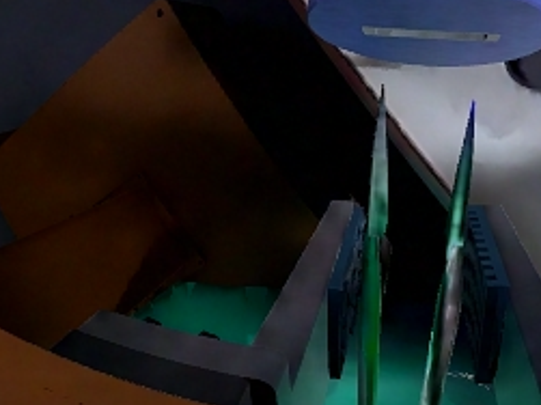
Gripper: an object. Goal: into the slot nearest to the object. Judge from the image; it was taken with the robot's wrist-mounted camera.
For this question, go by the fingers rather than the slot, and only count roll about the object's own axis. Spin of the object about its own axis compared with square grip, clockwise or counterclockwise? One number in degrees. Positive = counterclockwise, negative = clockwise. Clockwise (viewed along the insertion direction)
-11
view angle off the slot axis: 72 deg
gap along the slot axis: 13 mm
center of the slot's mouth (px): [431, 34]
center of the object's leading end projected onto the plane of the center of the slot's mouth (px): [431, 43]
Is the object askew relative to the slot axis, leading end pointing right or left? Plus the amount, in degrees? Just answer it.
right, 1 deg
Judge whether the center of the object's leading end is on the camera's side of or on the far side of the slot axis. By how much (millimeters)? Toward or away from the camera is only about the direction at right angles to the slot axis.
far side, 8 mm
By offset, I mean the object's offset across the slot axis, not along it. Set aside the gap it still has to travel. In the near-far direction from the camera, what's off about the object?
It's too far from the camera.
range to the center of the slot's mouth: 12.9 cm
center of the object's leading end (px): [429, 89]
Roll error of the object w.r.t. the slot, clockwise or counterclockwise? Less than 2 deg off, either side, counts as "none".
clockwise
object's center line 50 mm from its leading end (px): [412, 280]
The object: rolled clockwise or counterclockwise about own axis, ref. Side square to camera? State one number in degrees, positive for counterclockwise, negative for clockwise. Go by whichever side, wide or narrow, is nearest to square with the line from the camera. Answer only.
-12
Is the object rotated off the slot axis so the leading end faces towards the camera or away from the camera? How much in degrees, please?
towards, 1 deg
